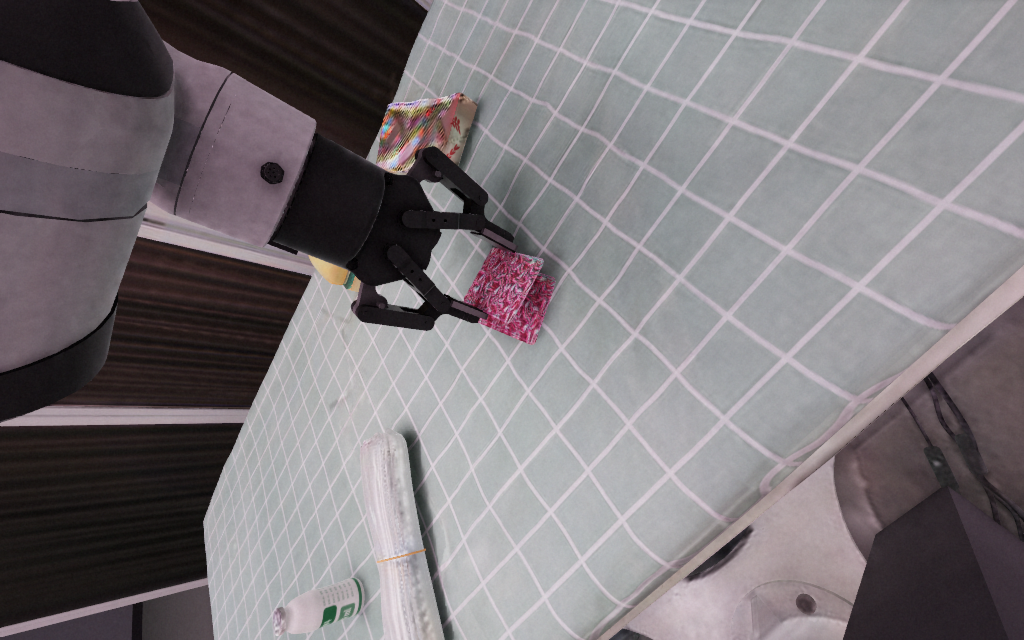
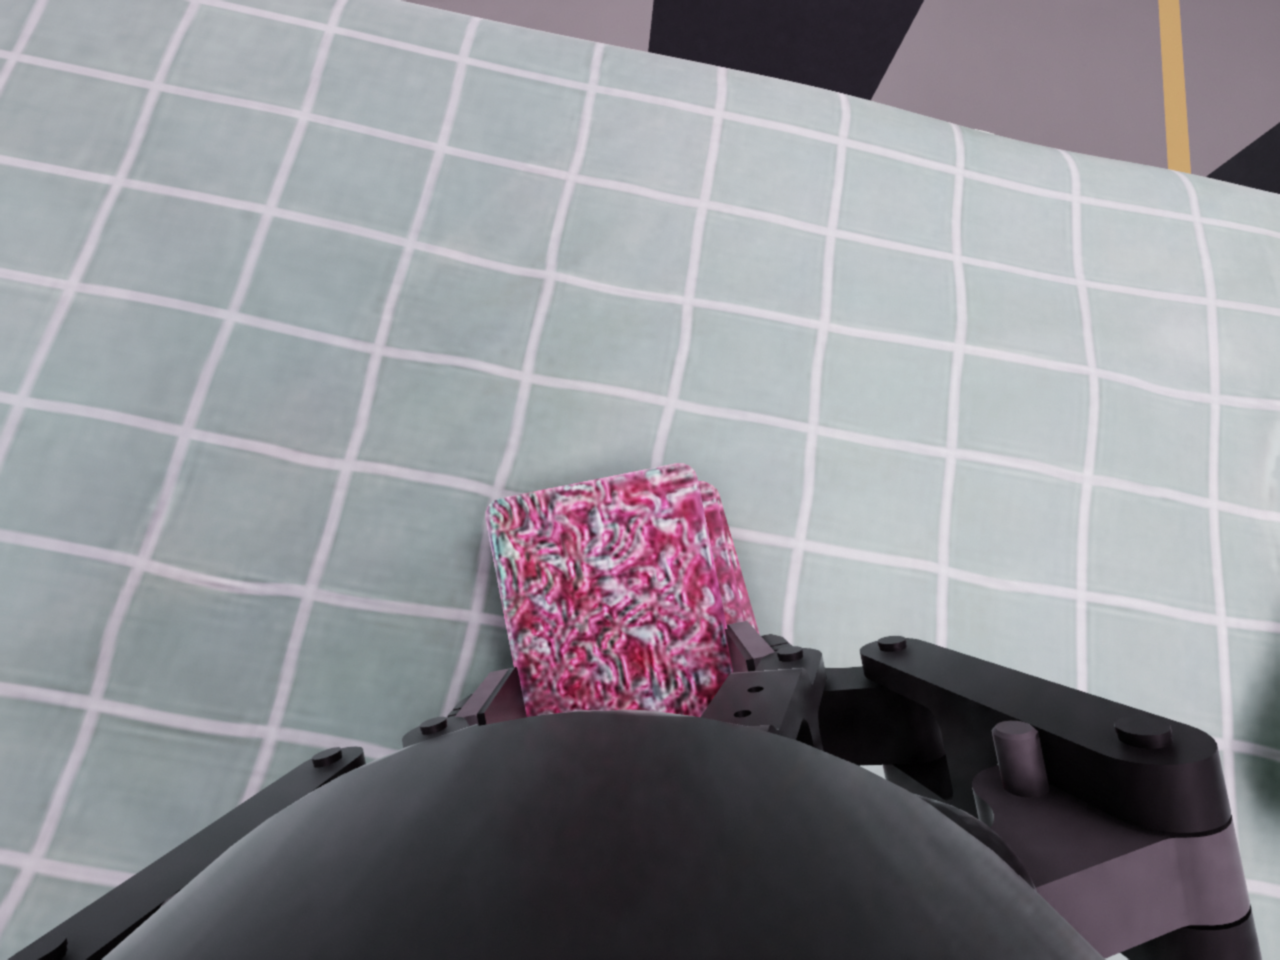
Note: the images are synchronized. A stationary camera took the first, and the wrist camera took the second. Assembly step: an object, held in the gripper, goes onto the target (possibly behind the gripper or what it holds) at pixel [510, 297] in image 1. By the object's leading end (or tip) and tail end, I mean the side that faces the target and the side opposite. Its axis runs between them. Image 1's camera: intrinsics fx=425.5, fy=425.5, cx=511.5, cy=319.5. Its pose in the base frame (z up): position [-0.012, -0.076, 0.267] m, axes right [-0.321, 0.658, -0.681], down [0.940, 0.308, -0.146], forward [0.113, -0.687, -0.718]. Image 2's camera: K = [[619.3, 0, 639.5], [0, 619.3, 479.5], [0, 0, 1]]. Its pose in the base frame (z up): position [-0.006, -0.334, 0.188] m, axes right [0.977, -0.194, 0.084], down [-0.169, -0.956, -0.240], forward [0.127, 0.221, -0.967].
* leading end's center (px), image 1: x=494, y=293
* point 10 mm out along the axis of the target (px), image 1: x=502, y=295
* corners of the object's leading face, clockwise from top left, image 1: x=482, y=267, x=533, y=284, x=509, y=325, x=462, y=300
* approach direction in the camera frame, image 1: [0.68, 0.15, 0.72]
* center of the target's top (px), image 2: x=650, y=638
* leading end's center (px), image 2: x=658, y=637
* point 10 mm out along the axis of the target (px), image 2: x=654, y=638
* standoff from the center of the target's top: 19 mm
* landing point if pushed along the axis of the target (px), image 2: x=650, y=636
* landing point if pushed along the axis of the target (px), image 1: x=510, y=297

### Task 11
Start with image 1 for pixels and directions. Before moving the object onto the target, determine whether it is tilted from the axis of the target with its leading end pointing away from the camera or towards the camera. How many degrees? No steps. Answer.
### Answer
towards, 11 degrees

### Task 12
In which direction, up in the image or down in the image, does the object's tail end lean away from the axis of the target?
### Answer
up

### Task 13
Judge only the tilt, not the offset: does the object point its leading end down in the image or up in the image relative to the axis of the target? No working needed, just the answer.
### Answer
down

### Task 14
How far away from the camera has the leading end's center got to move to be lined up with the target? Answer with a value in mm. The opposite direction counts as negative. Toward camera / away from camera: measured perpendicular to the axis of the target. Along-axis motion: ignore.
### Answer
0
